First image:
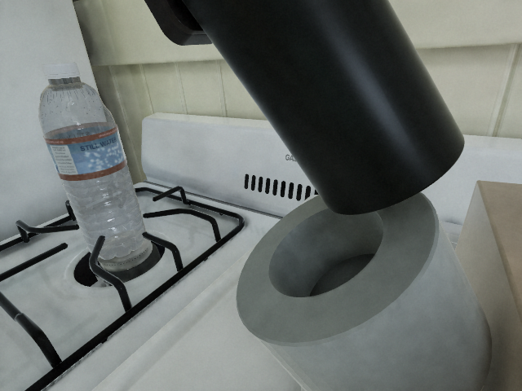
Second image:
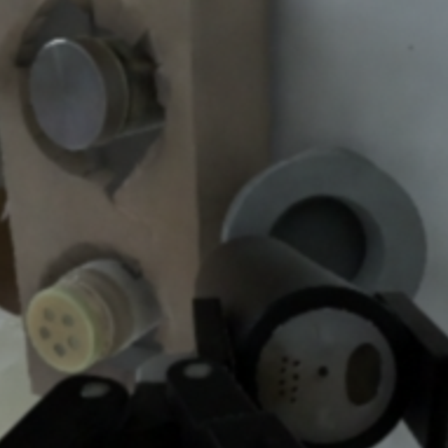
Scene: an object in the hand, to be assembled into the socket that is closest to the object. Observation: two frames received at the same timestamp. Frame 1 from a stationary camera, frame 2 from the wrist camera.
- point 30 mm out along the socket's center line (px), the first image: (273, 175)
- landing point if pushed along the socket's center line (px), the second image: (250, 287)
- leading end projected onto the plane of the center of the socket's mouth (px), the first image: (403, 202)
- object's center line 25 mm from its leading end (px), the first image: (343, 100)

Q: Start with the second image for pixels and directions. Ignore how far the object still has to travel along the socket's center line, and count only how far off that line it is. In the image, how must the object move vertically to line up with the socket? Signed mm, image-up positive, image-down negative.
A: +13 mm
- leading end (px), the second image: (253, 293)
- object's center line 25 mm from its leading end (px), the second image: (265, 309)
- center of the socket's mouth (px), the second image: (324, 253)
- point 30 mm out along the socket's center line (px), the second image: (342, 262)
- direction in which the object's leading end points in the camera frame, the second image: [0.02, -0.12, 0.99]
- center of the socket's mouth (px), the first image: (321, 245)
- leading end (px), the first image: (387, 170)

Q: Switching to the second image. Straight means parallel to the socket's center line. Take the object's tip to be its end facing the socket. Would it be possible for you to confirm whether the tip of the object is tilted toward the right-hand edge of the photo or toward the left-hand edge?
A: It is tilted toward the left-hand edge.
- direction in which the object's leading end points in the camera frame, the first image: [0.60, 0.76, 0.27]

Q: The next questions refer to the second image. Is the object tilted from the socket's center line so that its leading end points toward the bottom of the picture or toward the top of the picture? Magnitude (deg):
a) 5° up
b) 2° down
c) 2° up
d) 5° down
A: c

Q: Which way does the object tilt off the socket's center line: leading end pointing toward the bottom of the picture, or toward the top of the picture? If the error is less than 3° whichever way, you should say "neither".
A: neither
